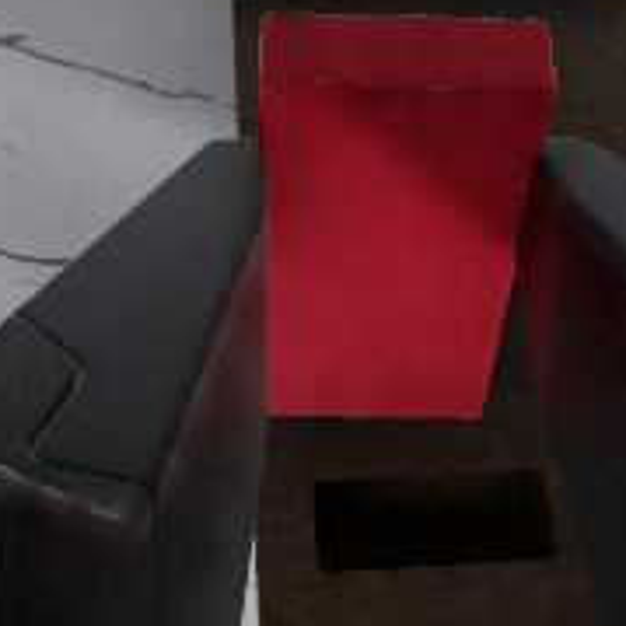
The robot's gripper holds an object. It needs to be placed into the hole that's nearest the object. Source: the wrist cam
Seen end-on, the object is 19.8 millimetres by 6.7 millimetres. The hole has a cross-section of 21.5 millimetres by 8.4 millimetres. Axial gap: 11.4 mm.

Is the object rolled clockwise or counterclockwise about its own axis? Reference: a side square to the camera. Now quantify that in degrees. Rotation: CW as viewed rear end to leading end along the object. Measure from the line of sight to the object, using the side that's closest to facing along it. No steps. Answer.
counterclockwise, 7°

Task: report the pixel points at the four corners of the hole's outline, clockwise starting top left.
[311, 481], [542, 468], [557, 558], [317, 573]

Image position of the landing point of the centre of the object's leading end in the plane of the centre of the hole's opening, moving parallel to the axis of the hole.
[362, 436]

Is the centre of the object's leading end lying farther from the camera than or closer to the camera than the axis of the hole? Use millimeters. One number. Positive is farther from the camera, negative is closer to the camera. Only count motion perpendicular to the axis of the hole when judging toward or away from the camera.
+7

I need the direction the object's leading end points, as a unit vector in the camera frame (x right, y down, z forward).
[-0.04, 0.67, 0.74]

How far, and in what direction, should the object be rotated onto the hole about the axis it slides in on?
4 degrees counterclockwise

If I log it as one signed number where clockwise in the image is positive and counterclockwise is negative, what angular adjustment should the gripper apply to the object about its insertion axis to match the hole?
-4°

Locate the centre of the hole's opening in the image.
[432, 519]

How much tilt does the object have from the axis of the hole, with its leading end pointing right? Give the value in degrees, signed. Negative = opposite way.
0

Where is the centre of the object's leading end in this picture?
[367, 385]

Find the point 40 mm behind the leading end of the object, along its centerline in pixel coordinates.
[402, 84]

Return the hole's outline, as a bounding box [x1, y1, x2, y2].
[311, 468, 557, 573]

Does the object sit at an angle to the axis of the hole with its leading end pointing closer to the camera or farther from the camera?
closer

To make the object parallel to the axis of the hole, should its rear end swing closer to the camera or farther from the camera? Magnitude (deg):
closer, 6°

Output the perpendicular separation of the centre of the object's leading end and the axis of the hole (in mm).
10 mm
